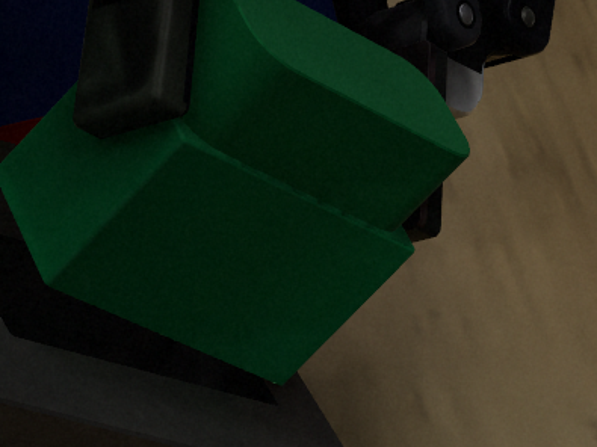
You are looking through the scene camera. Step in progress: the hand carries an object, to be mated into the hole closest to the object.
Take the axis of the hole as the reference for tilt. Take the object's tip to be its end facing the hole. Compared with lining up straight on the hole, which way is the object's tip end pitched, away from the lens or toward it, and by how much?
Toward the lens, 2°
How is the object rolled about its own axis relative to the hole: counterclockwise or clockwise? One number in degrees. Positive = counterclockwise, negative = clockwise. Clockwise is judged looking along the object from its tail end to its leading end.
-1
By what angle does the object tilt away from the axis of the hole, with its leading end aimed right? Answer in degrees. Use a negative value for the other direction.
-7
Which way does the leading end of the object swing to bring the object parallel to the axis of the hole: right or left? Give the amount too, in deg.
Right, 7°
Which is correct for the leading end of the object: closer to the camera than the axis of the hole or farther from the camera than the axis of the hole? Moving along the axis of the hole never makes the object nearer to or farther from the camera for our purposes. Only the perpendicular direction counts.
Closer
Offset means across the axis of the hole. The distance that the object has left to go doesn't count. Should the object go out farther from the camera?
Yes
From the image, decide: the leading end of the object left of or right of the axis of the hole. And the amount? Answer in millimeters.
0 mm
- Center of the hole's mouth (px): [116, 314]
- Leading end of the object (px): [139, 280]
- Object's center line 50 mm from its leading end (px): [318, 94]
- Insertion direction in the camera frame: [-0.57, 0.74, 0.35]
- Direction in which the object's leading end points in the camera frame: [-0.67, 0.67, 0.31]
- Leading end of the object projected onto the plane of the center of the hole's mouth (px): [112, 318]
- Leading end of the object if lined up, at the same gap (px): [143, 276]
